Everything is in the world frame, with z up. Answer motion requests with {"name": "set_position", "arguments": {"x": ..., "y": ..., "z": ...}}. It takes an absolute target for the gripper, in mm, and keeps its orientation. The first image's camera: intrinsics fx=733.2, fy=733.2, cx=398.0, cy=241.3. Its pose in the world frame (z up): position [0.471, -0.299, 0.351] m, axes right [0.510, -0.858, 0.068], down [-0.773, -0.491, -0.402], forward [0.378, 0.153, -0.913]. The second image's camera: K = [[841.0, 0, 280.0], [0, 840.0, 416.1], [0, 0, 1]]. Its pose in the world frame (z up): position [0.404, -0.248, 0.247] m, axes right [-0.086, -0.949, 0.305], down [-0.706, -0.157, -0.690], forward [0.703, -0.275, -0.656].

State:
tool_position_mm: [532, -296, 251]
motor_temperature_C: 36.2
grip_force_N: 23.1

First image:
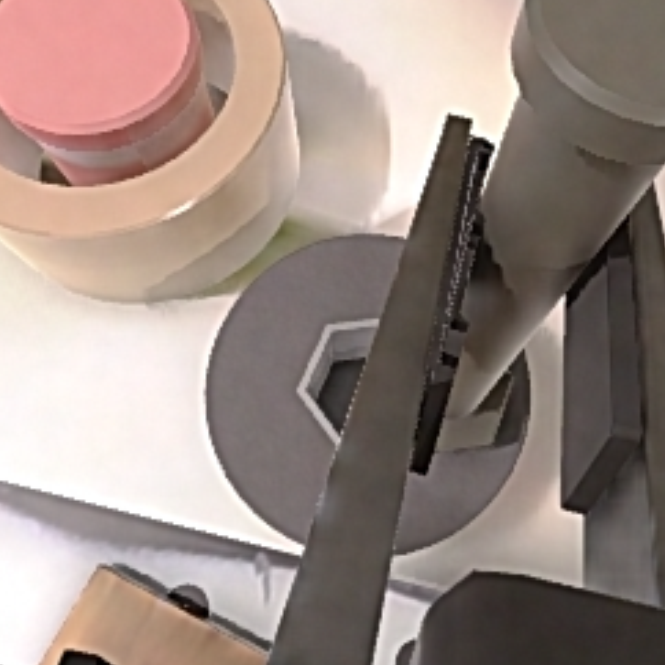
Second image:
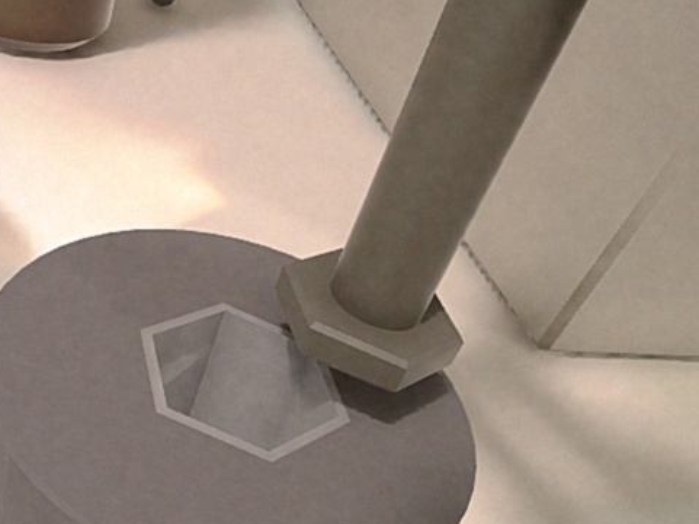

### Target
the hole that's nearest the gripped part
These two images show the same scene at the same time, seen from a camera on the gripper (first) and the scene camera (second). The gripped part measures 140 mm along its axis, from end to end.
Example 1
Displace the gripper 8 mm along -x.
{"name": "set_position", "arguments": {"x": 524, "y": -296, "z": 251}}
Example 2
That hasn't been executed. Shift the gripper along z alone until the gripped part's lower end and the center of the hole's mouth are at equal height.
{"name": "set_position", "arguments": {"x": 532, "y": -296, "z": 241}}
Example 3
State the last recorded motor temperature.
36.2 C
